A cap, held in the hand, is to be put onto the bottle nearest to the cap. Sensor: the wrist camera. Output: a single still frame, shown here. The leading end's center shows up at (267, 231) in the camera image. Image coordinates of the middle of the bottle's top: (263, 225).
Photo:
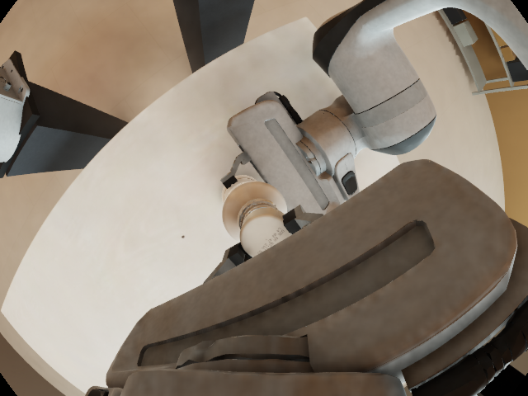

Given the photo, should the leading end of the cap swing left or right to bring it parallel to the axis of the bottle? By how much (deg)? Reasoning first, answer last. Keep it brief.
Leading end at (267, 231)
10 mm back along its center line: (266, 237)
If it were straight, that would be at (270, 235)
The difference has a component of 3.6 px left
At about 1.38 px/mm, that's 3.6 / 1.38 = 2.6 mm
Its back end leans asin(2.6 / 10) = 15° that way, so its leading end points right
Final answer: left, 15°

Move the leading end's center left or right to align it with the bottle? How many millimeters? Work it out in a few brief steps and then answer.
Leading end at (267, 231), bottle at (263, 225)
Gap along the axis ≈ 17.2 mm
Pushed straight on, it lands at (262, 225)
Its miss has a component of 0.4 px left
Scale that way ≈ 1.19 px/mm
Offset = 0.4 / 1.19 = 0.3 mm
Final answer: right, 0.3 mm
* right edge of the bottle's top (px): (282, 224)
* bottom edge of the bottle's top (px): (263, 244)
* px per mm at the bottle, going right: 1.2
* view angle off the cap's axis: 26°
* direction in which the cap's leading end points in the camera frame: [0.07, -0.29, 0.95]
